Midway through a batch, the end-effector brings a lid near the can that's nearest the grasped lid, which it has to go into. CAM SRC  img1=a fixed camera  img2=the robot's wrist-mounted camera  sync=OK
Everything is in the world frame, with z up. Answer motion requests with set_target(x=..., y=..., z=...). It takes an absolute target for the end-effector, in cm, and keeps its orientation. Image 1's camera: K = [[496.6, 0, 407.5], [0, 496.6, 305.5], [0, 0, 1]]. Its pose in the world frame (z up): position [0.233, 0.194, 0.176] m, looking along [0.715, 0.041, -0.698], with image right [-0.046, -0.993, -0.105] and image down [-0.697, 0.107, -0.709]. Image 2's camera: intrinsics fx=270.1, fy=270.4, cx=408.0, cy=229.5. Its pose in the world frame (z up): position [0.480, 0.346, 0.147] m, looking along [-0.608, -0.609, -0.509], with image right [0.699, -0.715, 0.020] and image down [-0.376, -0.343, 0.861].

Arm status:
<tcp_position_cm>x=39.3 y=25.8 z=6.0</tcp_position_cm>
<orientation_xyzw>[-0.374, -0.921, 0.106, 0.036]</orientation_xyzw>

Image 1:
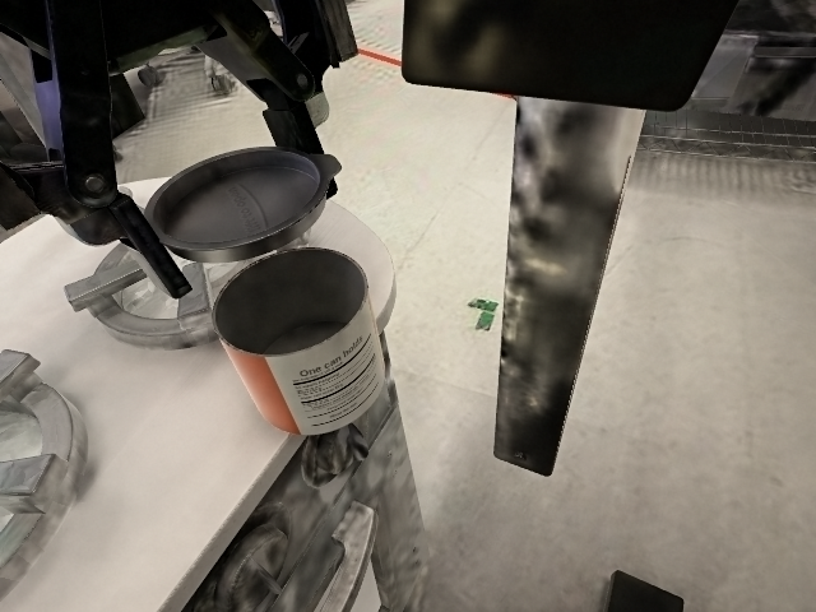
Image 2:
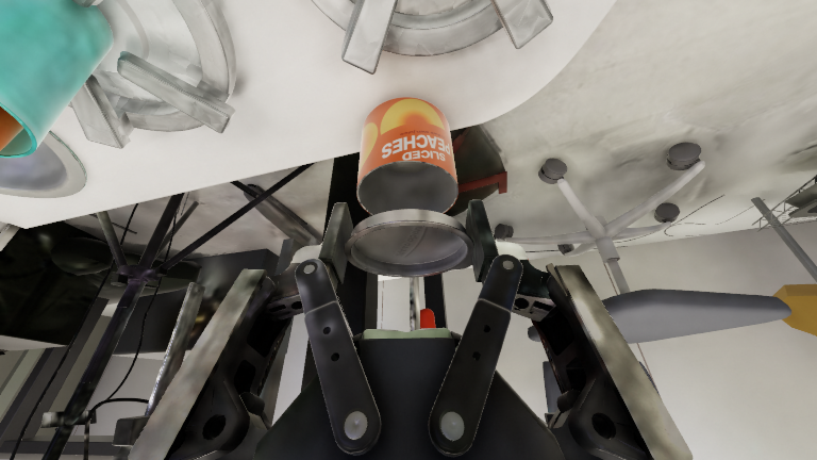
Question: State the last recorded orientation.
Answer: [-0.374, -0.921, 0.106, 0.036]
